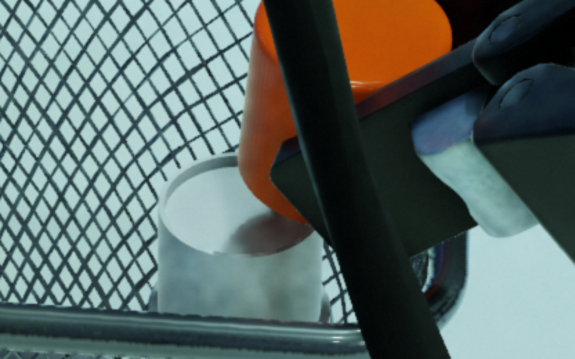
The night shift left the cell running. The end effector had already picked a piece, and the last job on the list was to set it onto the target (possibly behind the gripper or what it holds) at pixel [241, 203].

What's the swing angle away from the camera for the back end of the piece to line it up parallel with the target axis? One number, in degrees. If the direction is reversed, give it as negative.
+1
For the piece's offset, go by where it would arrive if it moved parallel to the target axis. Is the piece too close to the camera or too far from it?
Too close
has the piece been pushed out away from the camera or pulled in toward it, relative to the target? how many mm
pulled in toward the camera, 6.9 mm
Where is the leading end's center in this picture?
(335, 166)
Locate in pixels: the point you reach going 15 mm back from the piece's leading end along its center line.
(346, 82)
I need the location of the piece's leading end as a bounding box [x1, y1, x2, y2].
[238, 103, 432, 231]
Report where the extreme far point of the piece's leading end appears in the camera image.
(336, 103)
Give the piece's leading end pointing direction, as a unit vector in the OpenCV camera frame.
[-0.07, 0.73, 0.68]
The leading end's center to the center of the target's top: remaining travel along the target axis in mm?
13.2 mm
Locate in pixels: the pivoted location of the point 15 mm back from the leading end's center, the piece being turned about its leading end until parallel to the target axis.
(339, 80)
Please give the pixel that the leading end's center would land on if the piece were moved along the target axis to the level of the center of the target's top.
(331, 238)
